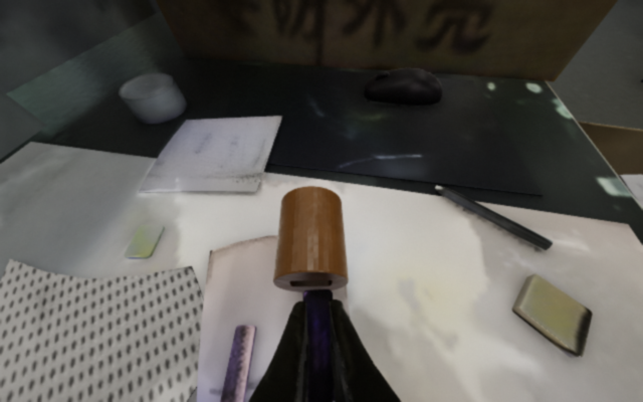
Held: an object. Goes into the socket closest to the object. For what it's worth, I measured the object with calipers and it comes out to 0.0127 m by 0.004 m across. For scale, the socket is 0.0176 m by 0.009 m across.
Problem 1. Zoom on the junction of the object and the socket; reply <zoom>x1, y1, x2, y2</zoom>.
<zoom>210, 202, 410, 402</zoom>
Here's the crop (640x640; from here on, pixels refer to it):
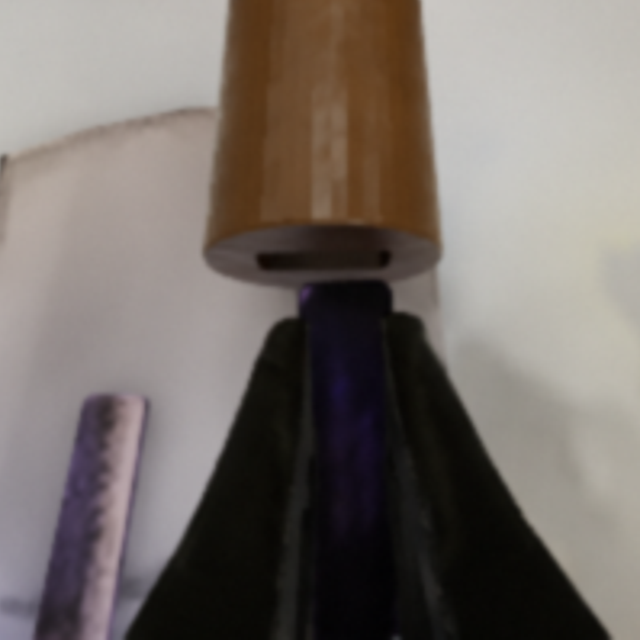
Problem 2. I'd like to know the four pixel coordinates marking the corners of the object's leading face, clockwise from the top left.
(297,282), (386,277), (392,278), (299,283)
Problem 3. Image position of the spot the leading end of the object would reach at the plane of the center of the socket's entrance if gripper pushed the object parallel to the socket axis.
(344,268)
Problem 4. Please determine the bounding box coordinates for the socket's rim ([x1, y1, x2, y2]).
[253, 250, 392, 271]
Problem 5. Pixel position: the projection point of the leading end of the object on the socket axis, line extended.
(323,273)
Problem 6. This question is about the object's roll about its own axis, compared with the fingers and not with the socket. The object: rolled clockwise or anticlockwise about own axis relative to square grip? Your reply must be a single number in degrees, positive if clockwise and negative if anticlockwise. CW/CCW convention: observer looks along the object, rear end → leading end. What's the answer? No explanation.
7
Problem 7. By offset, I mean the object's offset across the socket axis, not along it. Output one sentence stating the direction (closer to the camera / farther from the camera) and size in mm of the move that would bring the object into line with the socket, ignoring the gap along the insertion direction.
Move it 3.7 mm closer to the camera.
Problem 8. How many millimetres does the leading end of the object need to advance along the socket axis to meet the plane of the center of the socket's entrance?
1.6 mm
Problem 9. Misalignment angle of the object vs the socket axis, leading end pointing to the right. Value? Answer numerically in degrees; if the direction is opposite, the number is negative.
-2
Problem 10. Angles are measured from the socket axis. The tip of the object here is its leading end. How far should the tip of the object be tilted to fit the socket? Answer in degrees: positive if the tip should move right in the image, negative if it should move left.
+2°
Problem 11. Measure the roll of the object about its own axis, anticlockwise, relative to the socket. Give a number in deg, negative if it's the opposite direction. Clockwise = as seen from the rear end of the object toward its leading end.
-7
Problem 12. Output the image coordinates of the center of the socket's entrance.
(324,261)
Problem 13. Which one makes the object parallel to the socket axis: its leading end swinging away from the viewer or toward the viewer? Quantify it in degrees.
Away, 16°
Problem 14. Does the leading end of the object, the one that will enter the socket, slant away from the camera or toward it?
toward
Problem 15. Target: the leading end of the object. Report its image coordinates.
(344,280)
